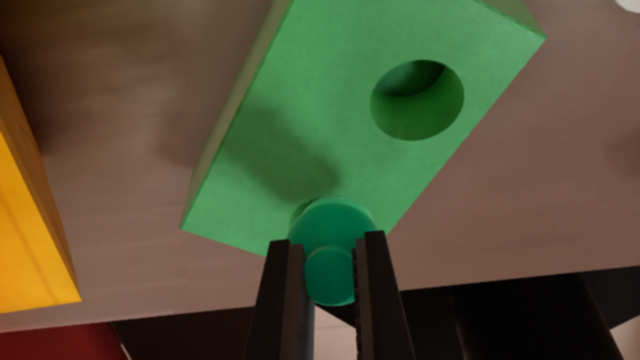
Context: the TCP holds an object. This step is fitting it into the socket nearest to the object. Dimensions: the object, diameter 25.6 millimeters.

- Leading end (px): (336, 234)
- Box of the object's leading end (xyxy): [296, 194, 377, 274]
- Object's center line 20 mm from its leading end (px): (333, 253)
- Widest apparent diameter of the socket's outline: 79 px
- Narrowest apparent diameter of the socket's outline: 57 px
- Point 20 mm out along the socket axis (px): (330, 272)
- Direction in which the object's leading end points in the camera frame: [0.06, -0.14, 0.99]
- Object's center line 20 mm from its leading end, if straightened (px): (339, 288)
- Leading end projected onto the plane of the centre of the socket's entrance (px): (333, 191)
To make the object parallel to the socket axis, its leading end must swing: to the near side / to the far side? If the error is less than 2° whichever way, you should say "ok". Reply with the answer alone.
Near side
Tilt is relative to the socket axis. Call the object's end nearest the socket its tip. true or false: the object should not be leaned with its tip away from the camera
true
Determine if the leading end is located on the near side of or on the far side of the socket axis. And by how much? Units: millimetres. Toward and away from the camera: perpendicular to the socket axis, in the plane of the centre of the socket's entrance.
15 mm to the near side
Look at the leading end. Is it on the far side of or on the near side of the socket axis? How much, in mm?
15 mm to the near side
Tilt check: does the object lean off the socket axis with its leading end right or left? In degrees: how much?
3° right
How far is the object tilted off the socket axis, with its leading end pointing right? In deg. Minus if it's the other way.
3
